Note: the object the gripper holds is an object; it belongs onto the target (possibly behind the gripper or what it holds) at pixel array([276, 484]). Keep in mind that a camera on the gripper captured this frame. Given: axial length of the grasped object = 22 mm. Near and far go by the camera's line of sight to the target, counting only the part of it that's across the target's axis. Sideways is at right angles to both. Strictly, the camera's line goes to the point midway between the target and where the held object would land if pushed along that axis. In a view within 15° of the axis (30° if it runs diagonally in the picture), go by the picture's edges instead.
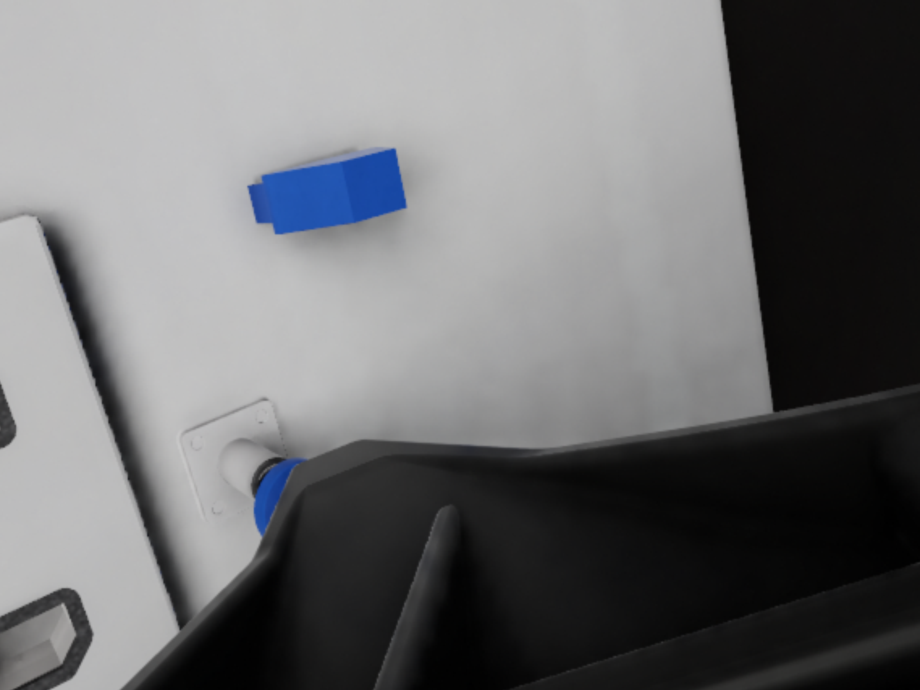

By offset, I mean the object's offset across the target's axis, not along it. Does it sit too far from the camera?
Yes.
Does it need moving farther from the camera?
No.
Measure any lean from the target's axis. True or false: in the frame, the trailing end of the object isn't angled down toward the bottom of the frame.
True
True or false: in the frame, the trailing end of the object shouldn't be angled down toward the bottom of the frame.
False
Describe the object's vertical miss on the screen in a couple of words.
Too far down
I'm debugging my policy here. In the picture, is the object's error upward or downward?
Downward
